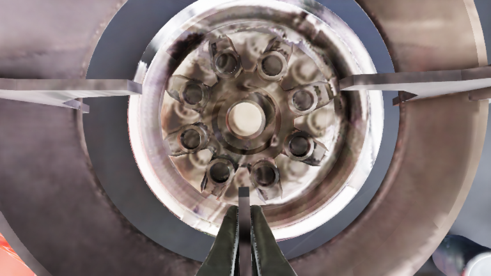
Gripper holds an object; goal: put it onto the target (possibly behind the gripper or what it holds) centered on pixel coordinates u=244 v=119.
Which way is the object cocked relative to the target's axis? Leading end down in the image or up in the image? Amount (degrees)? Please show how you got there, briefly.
Leading end at (242, 106)
50 mm back along its center line: (241, 81)
If it were straight, that would be at (233, 91)
The difference has a component of 10.8 px up in the image
At about 2.37 px/mm, that's 10.8 / 2.37 = 4.6 mm
Its rear end leans asin(4.6 / 50) = 5° that way, so its leading end points down in the image
Answer: down, 5 degrees
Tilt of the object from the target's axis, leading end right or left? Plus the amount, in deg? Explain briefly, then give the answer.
Leading end at (242, 106)
50 mm back along its center line: (241, 81)
If it were straight, that would be at (233, 91)
The difference has a component of 7.7 px right
At about 2.34 px/mm, that's 7.7 / 2.34 = 3.3 mm
Its rear end leans asin(3.3 / 50) = 4° that way, so its leading end points left
Answer: left, 4 degrees
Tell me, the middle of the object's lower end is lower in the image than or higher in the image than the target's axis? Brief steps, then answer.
Leading end at (242, 106), target at (244, 119)
Gap along the axis ≈ 18.9 mm
Pushed straight on, it lands at (243, 109)
Its miss has a component of 9.9 px up in the image
Scale that way ≈ 1.29 px/mm
Offset = 9.9 / 1.29 = 7.7 mm
Answer: higher
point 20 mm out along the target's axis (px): (243, 117)
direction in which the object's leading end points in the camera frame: [-0.01, 0.05, 1.00]
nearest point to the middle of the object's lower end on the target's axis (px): (243, 117)
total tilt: 6 degrees
